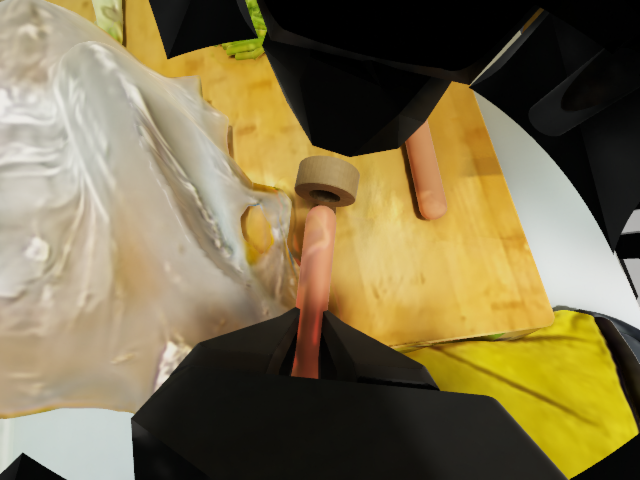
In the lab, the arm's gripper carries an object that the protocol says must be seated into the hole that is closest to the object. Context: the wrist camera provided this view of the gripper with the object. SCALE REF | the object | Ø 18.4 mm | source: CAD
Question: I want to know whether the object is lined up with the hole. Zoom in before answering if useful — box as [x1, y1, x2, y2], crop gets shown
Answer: [230, 140, 400, 310]
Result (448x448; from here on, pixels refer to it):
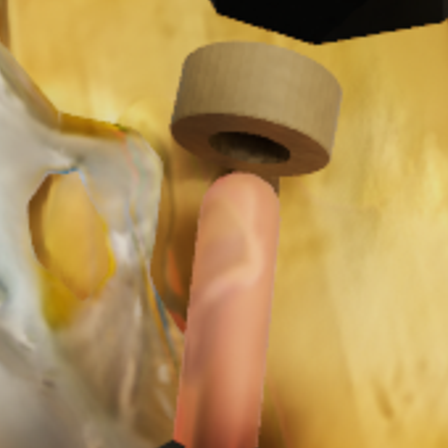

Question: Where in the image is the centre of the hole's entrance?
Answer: (249,149)

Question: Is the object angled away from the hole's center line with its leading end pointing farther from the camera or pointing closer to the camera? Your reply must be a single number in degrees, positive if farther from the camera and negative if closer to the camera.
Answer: -1

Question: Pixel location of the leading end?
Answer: (245,173)

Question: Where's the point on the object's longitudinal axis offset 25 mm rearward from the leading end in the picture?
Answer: (233,279)

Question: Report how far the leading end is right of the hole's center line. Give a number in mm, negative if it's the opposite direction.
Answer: 0.1

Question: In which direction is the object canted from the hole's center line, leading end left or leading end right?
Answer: left

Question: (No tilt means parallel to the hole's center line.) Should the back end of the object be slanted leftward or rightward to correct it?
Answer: It should be slanted leftward.

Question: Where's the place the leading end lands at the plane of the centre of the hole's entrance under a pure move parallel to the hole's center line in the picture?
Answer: (250,145)

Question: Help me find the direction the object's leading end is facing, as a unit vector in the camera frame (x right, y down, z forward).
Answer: [0.11, -0.99, 0.10]

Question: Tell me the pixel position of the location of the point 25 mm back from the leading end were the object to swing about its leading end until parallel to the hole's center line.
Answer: (224,278)

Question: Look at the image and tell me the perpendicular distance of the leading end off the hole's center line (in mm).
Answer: 2.9
